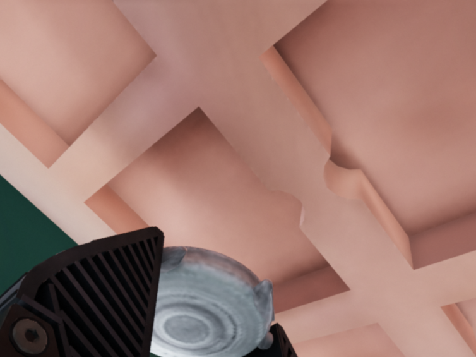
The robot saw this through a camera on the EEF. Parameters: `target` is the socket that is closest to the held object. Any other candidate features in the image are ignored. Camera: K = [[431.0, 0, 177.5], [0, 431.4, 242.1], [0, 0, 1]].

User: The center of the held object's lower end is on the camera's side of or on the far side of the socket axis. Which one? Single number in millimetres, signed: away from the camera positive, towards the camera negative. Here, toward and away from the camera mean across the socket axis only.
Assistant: -13
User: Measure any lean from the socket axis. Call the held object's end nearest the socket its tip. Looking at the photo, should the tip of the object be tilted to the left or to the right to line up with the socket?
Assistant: To the right.
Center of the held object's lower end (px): [191, 298]
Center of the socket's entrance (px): [212, 242]
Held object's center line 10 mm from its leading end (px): [186, 328]
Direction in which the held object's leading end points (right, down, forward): [0.16, -0.68, 0.72]
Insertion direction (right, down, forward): [0.29, -0.65, 0.71]
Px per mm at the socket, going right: 2.8
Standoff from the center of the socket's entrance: 37 mm
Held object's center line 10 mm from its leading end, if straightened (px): [181, 327]
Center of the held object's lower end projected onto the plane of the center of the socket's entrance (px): [221, 215]
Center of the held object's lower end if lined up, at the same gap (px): [183, 325]
